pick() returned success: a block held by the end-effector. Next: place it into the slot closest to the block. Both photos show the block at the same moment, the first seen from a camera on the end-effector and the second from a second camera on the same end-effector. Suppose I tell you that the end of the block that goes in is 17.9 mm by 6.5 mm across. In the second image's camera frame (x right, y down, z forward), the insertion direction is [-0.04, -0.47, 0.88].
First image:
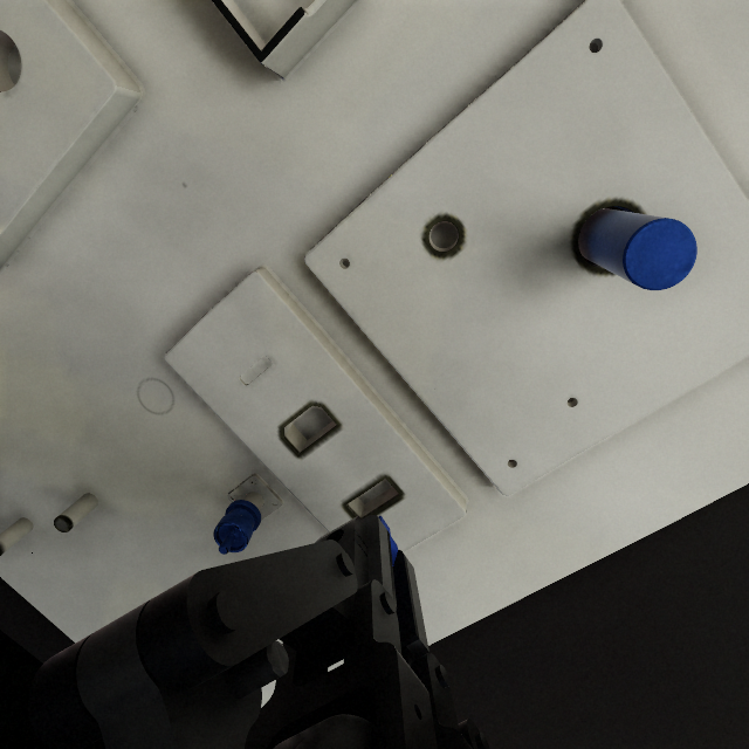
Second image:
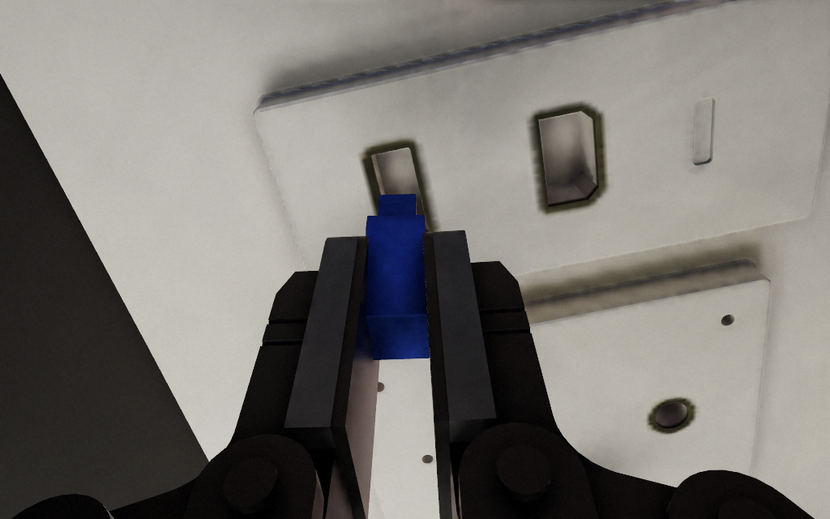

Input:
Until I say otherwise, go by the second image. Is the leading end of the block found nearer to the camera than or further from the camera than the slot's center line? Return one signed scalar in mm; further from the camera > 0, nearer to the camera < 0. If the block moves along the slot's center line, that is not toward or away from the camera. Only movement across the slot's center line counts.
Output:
0
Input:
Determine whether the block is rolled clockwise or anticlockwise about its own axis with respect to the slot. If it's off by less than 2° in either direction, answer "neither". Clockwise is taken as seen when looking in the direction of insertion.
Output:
Clockwise
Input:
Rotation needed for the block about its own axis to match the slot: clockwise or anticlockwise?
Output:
Anticlockwise
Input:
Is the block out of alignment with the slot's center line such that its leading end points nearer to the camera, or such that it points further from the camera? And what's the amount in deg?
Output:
Nearer, 10°
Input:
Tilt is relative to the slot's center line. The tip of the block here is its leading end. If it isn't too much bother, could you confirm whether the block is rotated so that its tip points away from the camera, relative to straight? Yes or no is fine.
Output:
No
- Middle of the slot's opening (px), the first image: (372, 500)
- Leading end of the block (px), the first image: (363, 534)
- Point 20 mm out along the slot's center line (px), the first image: (363, 533)
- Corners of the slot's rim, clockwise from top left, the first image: (345, 504), (385, 479), (399, 495), (360, 520)
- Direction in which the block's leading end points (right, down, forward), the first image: [-0.03, -0.29, 0.96]
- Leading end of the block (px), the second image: (401, 235)
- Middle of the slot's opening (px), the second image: (400, 195)
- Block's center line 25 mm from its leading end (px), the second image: (398, 332)
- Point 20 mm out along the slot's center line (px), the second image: (402, 234)
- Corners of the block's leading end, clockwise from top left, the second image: (379, 194), (415, 192), (421, 271), (388, 272)
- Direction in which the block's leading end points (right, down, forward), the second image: [-0.01, -0.62, 0.79]
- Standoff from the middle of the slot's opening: 20 mm
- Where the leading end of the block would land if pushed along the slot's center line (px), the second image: (399, 194)
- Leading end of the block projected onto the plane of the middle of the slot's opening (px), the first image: (372, 500)
